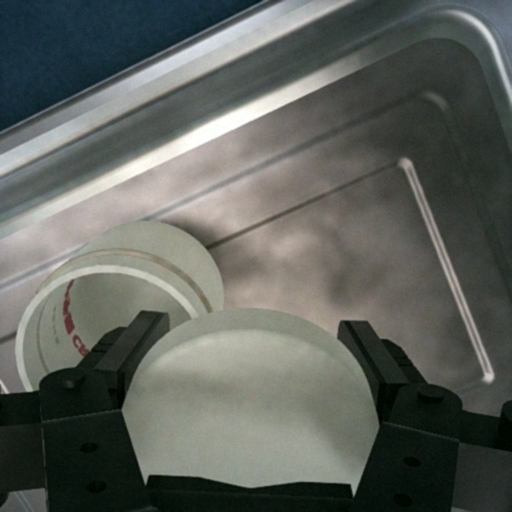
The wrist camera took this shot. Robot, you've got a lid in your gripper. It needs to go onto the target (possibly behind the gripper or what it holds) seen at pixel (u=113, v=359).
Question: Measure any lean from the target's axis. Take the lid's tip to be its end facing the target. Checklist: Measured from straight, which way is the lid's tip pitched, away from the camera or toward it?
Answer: The tip is pitched 6° toward the camera.
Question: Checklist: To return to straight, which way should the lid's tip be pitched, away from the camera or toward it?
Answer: The tip should be pitched 6° away from the camera.
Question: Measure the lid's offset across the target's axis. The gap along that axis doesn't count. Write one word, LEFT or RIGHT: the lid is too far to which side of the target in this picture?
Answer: RIGHT
